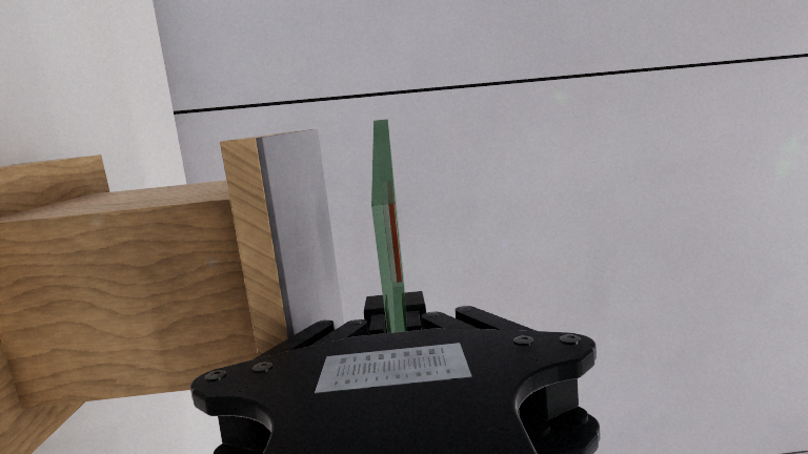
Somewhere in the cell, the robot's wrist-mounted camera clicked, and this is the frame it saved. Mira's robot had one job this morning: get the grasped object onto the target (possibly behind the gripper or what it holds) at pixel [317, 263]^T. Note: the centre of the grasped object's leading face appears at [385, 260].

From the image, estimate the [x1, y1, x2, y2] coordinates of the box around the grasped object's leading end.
[371, 120, 400, 441]
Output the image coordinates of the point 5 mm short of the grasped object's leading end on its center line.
[397, 259]
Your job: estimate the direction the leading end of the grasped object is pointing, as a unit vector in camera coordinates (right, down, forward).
[-1.00, 0.10, -0.01]
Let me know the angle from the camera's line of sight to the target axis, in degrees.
81°
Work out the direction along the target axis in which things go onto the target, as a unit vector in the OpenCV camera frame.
[-0.99, 0.11, -0.02]
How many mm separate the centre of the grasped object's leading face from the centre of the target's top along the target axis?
28.5 mm
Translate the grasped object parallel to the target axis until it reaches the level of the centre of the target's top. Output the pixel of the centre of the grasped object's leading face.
[317, 267]
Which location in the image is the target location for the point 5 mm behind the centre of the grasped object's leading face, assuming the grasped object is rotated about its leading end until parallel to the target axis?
[397, 258]
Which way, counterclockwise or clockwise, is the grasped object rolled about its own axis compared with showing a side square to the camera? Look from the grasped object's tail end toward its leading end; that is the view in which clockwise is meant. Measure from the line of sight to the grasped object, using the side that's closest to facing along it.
Counterclockwise
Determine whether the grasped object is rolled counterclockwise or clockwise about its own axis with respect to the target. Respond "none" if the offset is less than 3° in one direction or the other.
Counterclockwise
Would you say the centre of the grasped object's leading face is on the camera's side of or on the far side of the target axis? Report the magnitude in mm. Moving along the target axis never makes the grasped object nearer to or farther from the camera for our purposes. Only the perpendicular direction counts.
Unclear from this view: probably between 6.0 mm to the camera's side and 6.0 mm to the far side. A closer look or another angle would help.
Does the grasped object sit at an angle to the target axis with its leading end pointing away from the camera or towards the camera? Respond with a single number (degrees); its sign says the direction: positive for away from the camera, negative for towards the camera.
+1
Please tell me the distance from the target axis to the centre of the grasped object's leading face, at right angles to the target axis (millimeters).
2.1 mm
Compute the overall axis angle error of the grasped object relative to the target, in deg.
1°
